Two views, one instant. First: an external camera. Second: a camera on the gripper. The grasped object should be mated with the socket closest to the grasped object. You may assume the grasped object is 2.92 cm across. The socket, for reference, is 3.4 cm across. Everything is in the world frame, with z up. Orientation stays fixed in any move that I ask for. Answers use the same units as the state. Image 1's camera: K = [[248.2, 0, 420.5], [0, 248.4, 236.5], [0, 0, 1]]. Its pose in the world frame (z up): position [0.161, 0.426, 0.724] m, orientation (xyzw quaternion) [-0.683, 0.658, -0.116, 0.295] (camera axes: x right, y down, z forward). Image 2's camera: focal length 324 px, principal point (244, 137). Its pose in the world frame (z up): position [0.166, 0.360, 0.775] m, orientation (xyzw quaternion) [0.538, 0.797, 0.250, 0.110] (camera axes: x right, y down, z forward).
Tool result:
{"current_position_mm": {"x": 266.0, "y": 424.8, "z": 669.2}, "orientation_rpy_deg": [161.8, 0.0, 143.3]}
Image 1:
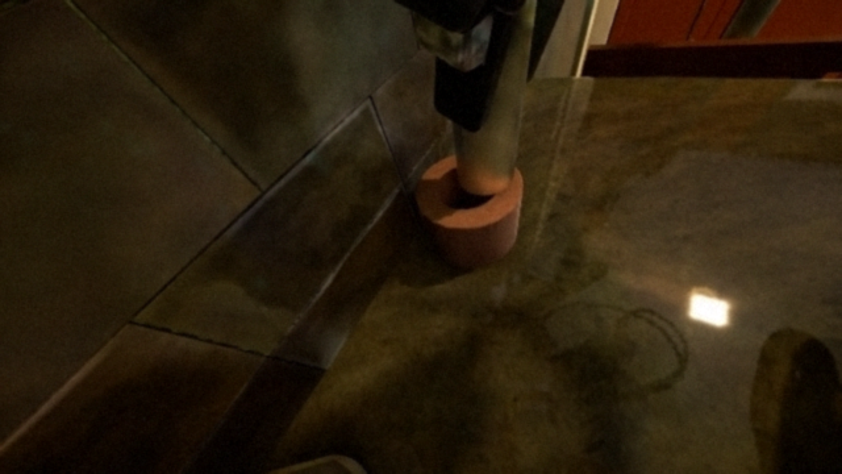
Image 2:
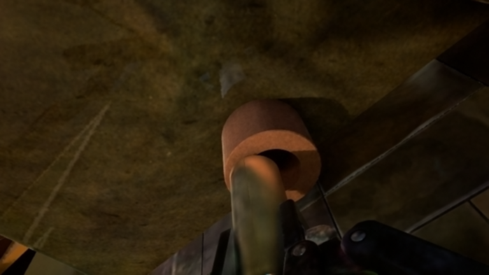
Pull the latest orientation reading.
[161.8, 0.0, 143.3]
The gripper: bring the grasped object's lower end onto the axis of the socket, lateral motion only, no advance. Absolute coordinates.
{"x": 261.6, "y": 435.2, "z": 669.2}
